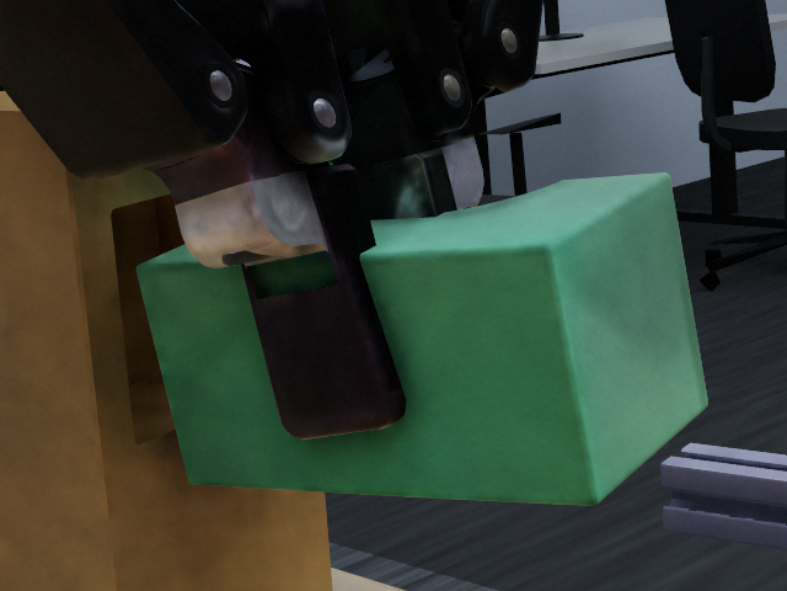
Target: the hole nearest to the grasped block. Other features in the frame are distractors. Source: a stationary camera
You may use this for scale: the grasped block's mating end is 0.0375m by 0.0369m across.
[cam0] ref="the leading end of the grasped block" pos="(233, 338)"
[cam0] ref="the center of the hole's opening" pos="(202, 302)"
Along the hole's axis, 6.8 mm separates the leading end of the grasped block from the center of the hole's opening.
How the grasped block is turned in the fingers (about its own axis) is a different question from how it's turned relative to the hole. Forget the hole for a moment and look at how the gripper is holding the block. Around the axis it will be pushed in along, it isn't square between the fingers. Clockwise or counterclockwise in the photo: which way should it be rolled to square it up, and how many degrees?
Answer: clockwise, 7 degrees
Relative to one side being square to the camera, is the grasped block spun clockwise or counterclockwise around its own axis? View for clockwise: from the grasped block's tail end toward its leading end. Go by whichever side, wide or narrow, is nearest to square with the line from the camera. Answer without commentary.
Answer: Counterclockwise
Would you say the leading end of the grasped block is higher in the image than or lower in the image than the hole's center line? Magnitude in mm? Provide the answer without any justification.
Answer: 5.5 mm lower
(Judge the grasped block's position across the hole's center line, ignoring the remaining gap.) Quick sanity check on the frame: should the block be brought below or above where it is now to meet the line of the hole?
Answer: Above
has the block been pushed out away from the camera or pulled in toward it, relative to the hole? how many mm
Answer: pushed out away from the camera, 0.7 mm
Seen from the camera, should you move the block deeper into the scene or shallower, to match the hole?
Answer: Shallower
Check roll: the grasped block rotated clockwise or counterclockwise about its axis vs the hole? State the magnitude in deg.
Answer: 6° counterclockwise
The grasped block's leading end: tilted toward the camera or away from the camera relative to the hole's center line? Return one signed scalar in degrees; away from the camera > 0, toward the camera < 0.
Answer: +3
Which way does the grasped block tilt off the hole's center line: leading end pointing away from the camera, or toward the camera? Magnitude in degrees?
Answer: 3° away
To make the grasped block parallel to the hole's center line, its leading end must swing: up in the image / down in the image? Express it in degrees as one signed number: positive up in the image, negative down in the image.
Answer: +5
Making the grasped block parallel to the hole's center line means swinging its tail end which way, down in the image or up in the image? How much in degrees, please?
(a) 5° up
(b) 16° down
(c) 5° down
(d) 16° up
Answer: c
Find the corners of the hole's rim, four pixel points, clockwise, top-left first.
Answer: (110, 209), (264, 169), (282, 383), (135, 446)
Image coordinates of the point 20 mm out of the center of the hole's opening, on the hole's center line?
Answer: (298, 310)
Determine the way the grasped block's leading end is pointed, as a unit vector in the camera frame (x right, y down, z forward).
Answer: [-0.81, 0.02, 0.59]
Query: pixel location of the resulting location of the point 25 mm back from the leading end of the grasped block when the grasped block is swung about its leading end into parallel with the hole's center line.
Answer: (357, 351)
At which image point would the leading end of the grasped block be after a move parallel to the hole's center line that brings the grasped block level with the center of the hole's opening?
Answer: (202, 335)
